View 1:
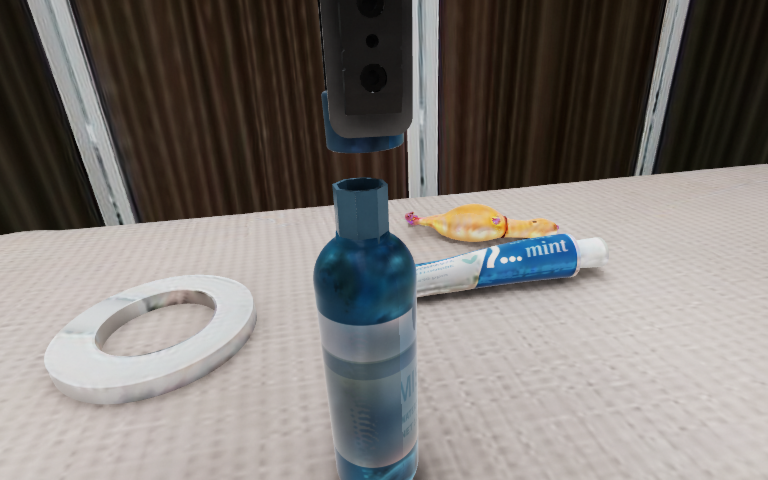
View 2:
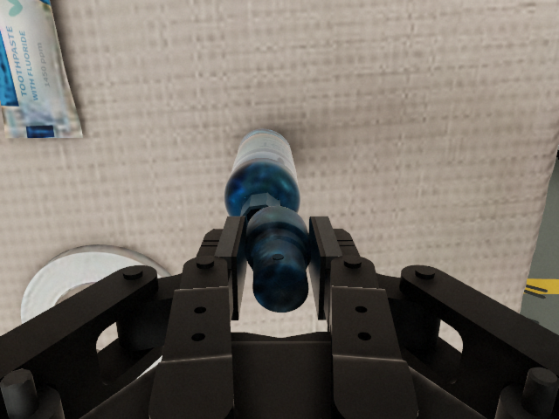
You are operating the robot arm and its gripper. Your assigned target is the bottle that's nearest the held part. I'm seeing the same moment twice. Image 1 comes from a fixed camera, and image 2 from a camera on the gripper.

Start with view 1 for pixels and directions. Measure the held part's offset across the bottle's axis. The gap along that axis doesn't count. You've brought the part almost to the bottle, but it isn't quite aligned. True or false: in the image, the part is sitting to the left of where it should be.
False
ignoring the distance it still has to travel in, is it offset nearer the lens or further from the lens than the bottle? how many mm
nearer the lens, 6.7 mm
